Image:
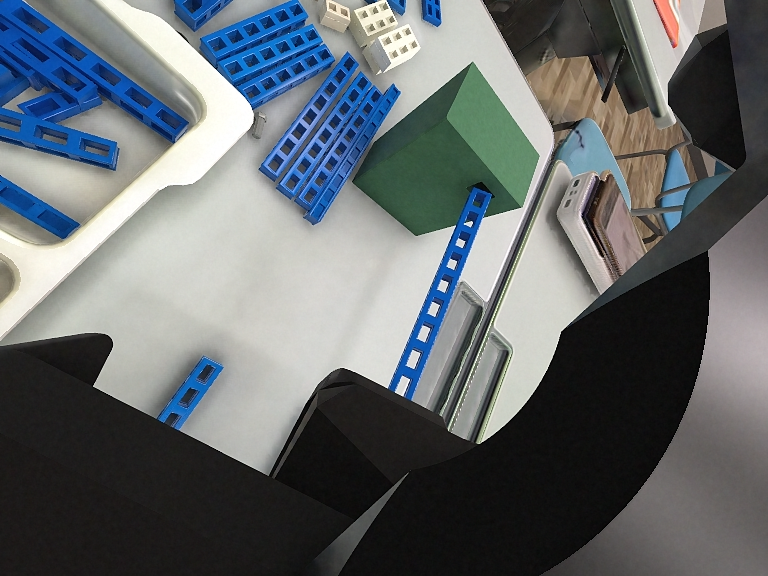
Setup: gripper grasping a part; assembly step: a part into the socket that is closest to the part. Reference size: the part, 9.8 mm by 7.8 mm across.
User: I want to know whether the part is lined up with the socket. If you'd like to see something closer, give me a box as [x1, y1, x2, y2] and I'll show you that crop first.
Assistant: [420, 130, 540, 250]
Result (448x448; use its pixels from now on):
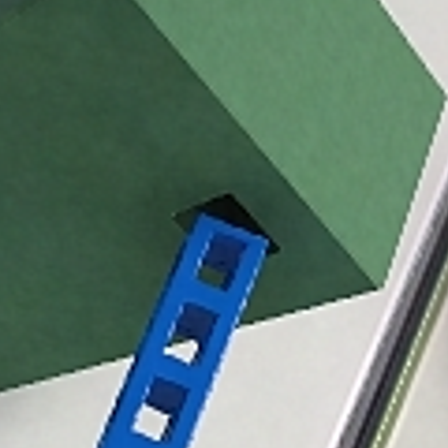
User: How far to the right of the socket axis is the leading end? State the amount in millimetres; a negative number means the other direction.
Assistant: 0
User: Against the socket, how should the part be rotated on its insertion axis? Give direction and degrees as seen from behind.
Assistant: Clockwise 33°
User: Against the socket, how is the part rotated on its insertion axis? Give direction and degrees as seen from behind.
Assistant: Anticlockwise 33°
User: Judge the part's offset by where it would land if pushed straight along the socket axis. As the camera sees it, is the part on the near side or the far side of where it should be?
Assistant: the near side
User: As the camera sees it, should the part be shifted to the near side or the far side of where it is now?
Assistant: the far side
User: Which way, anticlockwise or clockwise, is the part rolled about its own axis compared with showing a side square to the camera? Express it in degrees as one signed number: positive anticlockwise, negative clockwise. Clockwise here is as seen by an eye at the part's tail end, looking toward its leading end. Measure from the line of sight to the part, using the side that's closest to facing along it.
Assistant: -6
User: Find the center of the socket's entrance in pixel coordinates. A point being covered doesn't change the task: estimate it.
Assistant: [225, 233]
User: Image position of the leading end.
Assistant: [224, 242]
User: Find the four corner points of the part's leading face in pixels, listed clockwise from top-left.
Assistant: [200, 210], [270, 239], [248, 273], [180, 245]
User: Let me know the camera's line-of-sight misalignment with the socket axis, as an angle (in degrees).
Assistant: 51°
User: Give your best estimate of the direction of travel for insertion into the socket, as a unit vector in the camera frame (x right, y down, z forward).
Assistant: [0.40, -0.87, 0.30]
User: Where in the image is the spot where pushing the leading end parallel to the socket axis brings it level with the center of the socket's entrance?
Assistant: [233, 221]
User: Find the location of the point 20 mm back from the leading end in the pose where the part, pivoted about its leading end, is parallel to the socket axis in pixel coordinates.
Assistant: [176, 364]
